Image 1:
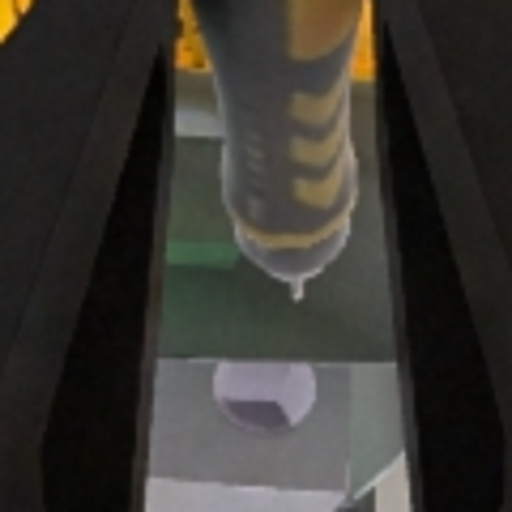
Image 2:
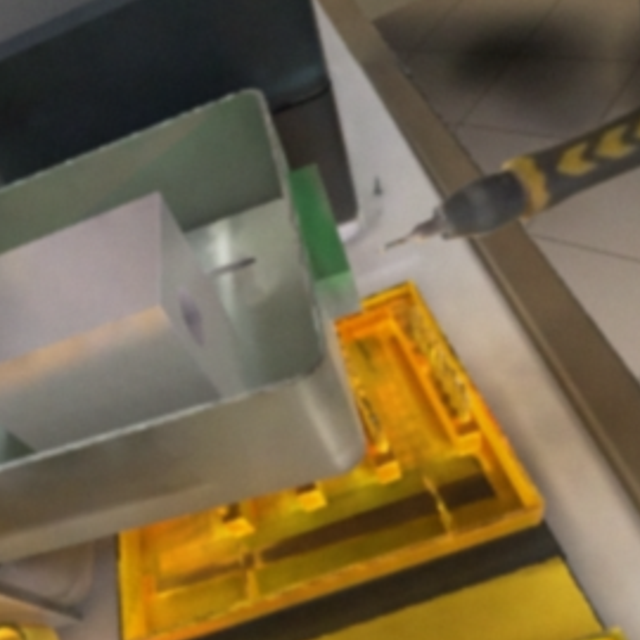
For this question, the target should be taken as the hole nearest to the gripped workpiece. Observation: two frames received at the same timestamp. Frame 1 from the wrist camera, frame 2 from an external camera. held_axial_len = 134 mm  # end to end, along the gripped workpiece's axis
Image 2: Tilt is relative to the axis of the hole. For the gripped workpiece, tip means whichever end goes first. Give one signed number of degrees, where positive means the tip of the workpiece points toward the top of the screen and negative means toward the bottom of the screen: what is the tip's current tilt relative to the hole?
-3

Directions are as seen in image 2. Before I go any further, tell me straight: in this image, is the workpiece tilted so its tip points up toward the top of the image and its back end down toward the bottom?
No

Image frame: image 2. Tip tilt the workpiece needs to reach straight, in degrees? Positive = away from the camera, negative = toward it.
+7°

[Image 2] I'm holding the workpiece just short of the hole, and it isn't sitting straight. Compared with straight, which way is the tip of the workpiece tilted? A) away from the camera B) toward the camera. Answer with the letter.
B

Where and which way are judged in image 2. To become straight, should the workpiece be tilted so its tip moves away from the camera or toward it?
It should be tilted so its tip moves away from the camera.
